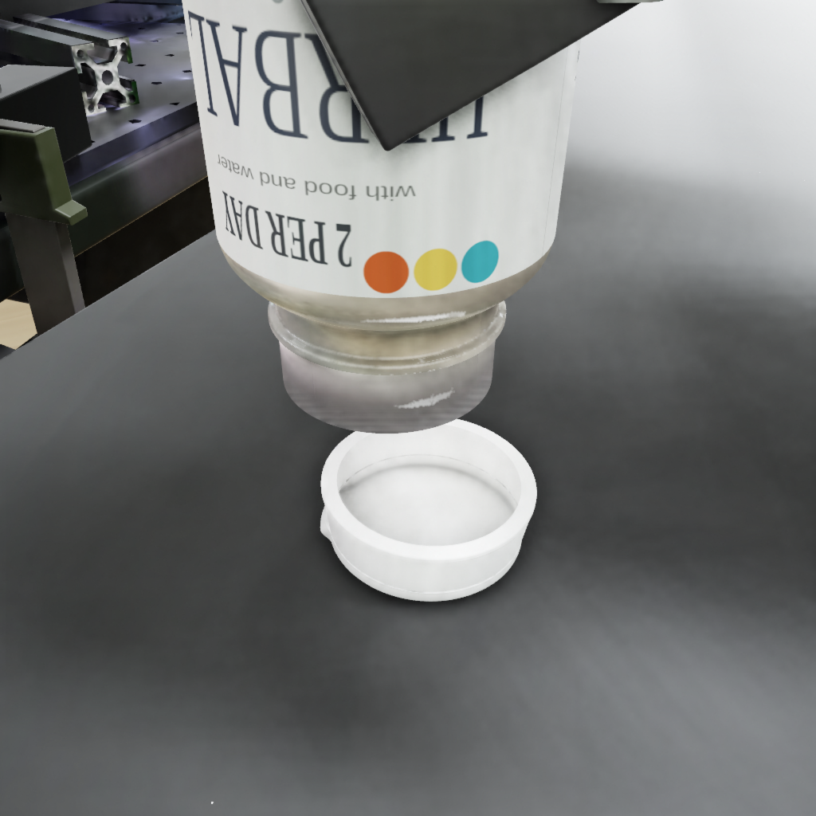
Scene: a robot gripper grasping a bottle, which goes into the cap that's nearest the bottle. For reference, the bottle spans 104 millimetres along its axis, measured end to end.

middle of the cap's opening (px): (429, 478)
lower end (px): (387, 369)
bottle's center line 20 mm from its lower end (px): (387, 261)
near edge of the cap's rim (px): (427, 546)
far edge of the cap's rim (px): (430, 422)
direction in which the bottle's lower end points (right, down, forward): [-0.01, 0.81, 0.59]
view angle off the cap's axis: 49°
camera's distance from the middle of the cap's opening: 14.7 cm
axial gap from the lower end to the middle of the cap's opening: 25.7 mm
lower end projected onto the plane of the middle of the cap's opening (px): (384, 483)
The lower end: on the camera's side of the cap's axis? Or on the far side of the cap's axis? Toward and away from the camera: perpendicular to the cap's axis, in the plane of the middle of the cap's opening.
camera's side
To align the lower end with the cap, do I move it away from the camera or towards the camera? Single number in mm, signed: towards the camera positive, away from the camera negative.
-2.1
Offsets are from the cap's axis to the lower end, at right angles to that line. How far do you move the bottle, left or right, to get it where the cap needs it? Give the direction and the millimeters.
8.4 mm right
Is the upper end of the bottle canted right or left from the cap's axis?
left
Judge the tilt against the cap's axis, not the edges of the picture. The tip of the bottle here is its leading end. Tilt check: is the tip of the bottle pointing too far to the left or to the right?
right
